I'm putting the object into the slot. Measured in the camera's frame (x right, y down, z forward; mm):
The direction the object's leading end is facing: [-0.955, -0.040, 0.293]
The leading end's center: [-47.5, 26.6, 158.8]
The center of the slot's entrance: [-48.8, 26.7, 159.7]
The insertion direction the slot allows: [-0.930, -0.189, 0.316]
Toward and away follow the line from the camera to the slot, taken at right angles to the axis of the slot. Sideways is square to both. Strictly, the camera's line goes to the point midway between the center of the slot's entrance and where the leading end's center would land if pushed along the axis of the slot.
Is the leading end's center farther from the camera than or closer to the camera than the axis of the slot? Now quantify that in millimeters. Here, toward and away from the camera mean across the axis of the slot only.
Closer, 0.6 mm

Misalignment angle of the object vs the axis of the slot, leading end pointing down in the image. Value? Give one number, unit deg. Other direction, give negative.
+8.7

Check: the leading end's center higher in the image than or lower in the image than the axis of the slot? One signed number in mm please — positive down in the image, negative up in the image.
-0.2
